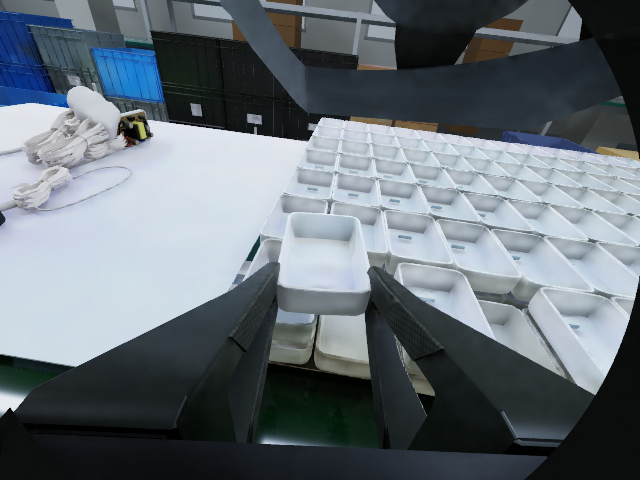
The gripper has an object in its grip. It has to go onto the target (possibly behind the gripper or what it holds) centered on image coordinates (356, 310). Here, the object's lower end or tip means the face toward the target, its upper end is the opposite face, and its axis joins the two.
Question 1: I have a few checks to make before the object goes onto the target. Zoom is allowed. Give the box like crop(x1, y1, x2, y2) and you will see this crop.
crop(200, 170, 450, 420)
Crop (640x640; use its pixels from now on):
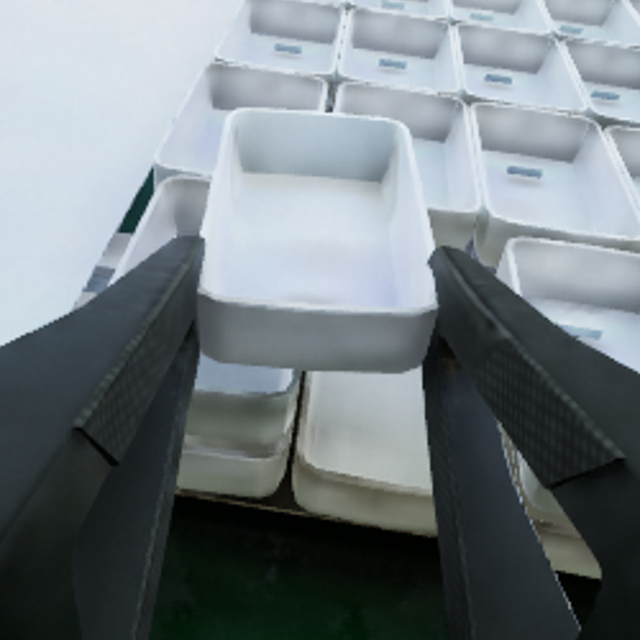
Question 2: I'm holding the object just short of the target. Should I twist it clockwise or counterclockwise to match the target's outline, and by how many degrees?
Clockwise, 6 degrees.
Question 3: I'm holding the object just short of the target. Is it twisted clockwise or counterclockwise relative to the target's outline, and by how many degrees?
Counterclockwise, 6 degrees.
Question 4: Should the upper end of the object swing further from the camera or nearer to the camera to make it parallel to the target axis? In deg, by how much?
1 deg nearer
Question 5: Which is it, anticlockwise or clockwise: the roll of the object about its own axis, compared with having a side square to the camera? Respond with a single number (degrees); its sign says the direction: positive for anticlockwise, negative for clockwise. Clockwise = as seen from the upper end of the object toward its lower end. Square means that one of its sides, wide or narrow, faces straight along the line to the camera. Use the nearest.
4
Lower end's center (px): [310, 263]
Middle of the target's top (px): [400, 360]
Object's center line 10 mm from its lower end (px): [314, 224]
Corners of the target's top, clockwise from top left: [322, 253], [480, 277], [510, 510], [289, 474]
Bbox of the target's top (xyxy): [289, 253, 510, 510]
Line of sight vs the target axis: 42 deg
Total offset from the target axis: 21.8 mm
